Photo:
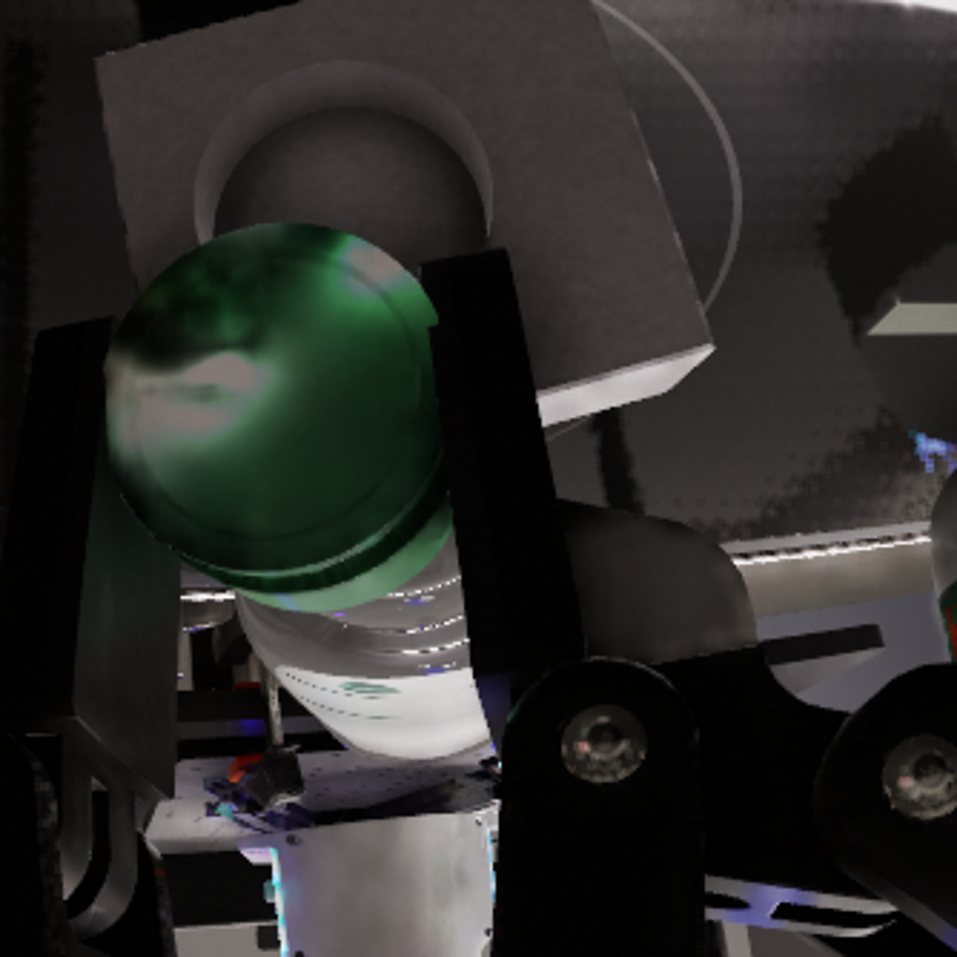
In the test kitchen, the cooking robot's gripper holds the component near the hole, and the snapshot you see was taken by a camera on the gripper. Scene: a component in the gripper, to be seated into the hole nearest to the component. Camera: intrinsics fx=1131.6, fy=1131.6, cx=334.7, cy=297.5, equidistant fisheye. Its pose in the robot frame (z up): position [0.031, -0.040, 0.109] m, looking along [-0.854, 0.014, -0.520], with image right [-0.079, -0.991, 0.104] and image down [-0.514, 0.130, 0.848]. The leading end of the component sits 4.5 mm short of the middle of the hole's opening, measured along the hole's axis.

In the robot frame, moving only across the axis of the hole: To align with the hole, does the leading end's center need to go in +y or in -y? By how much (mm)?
-y, 5.5 mm

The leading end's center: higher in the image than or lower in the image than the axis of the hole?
Lower

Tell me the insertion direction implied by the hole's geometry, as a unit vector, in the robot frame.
[-0.96, -0.02, -0.27]

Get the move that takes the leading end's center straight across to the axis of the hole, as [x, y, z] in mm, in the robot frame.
[7.5, -5.5, -26.2]

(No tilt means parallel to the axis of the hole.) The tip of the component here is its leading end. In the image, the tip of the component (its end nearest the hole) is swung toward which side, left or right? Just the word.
right

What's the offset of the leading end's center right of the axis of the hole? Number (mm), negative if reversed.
-2.1

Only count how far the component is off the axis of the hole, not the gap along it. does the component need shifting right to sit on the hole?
yes

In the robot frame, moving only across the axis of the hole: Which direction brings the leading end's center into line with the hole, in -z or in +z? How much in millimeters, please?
-z, 26.2 mm

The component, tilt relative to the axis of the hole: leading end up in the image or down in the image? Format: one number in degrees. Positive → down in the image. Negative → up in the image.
7

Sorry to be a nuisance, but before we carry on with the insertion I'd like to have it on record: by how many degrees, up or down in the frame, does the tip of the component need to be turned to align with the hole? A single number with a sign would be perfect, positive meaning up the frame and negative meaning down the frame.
+7°

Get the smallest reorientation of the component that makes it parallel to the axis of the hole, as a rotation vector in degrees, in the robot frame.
[2, -8, -6]
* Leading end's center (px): (317,452)
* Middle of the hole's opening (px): (342,195)
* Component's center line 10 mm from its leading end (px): (293,423)
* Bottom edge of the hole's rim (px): (342,342)
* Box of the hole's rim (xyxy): [193, 61, 492, 342]
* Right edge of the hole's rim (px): (493,191)
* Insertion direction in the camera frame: [0.07, 0.26, 0.96]
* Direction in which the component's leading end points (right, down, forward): [0.19, 0.38, 0.90]
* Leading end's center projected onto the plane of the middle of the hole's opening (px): (321,458)
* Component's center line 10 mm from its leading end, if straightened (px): (307,437)
